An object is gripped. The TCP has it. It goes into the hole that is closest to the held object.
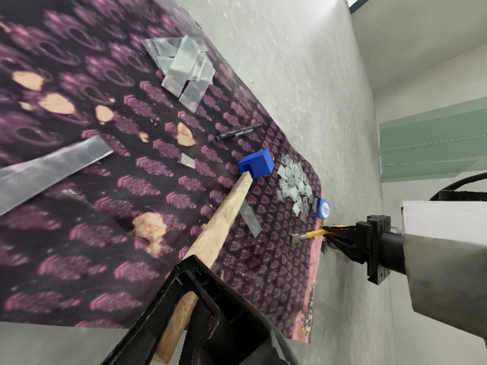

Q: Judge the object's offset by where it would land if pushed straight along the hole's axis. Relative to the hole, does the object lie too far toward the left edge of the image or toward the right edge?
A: It lies too far toward the right edge.
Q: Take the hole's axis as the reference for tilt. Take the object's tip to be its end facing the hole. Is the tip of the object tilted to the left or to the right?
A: The tip is tilted to the left.
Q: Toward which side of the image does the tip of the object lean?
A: Left
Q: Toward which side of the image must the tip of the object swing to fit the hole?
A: Right
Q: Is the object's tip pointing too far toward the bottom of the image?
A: Yes
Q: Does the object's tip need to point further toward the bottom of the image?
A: No
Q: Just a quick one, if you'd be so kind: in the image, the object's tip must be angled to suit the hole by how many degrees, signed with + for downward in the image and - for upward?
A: -5°
